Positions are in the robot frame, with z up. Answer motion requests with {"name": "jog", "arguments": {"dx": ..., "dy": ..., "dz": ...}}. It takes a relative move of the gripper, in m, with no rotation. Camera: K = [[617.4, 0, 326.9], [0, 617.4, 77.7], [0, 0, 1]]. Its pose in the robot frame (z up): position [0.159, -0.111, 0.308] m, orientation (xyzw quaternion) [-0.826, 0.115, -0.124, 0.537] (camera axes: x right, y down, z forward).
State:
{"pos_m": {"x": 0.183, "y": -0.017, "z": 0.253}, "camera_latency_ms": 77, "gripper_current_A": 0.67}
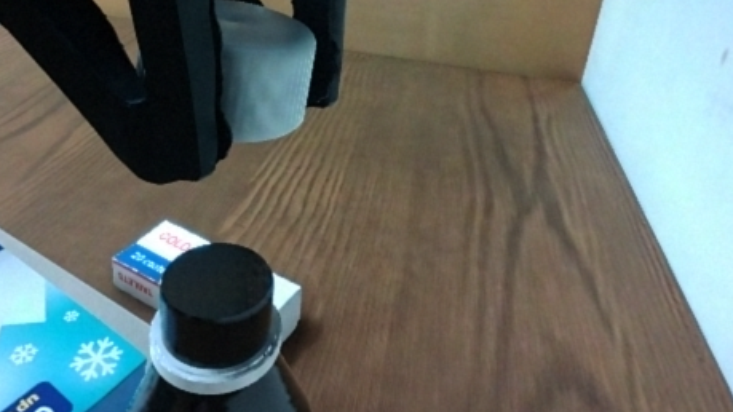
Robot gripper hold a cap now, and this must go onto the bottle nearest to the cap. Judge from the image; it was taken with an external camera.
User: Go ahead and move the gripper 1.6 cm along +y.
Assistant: {"name": "jog", "arguments": {"dx": 0.000, "dy": 0.016, "dz": 0.000}}
